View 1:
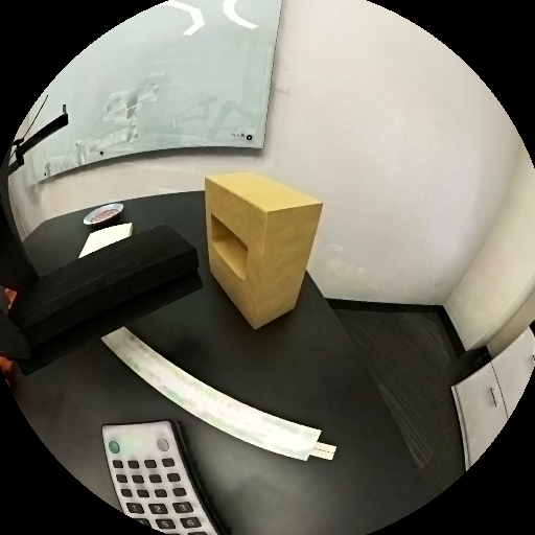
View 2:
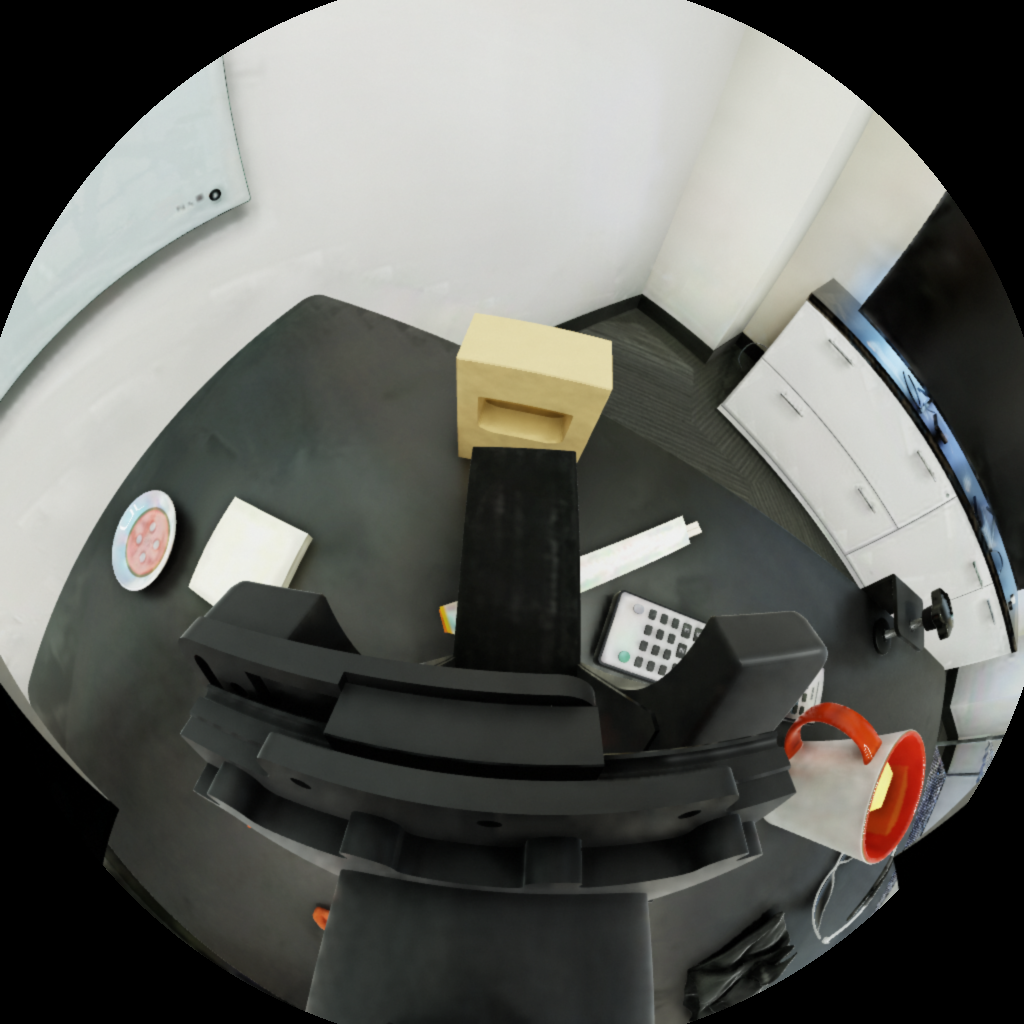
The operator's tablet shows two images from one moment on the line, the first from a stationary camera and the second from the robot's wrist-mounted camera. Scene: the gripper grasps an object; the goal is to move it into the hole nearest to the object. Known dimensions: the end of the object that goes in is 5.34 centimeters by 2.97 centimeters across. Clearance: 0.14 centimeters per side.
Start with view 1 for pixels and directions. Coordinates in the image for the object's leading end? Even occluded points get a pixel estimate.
(183, 253)

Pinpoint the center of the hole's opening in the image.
(226, 246)

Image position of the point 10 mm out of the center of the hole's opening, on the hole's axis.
(214, 249)

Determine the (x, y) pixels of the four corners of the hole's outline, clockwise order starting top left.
(210, 212), (247, 245), (245, 285), (212, 246)

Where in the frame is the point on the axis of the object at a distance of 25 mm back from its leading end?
(147, 268)

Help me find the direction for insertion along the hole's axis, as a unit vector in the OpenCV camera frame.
[0.80, -0.31, 0.52]

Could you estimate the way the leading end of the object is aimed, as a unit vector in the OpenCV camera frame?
[0.72, -0.36, 0.59]

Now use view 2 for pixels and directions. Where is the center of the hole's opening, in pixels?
(522, 422)

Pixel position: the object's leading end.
(523, 462)

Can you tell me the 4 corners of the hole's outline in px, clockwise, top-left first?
(478, 395), (573, 415), (561, 446), (476, 429)

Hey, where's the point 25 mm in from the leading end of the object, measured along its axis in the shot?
(522, 503)

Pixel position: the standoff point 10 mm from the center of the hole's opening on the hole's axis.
(519, 434)

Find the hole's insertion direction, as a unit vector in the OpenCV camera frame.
[0.16, -0.89, 0.42]

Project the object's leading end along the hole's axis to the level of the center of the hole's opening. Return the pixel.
(532, 415)

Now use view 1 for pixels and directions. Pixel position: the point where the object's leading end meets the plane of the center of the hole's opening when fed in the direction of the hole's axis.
(229, 239)

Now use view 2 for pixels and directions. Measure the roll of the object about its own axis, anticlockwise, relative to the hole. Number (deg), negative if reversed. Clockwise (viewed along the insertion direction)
+6.8

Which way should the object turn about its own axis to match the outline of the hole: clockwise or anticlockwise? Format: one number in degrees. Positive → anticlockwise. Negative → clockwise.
-6.8

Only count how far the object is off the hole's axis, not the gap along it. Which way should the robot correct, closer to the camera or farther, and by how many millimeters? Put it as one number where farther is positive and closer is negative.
+7.7 mm

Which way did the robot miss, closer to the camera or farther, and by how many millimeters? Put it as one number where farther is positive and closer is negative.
-7.7 mm

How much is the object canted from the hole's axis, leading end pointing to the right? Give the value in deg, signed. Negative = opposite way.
-6.7

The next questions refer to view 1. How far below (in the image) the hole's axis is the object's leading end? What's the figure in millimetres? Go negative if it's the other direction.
-3.5
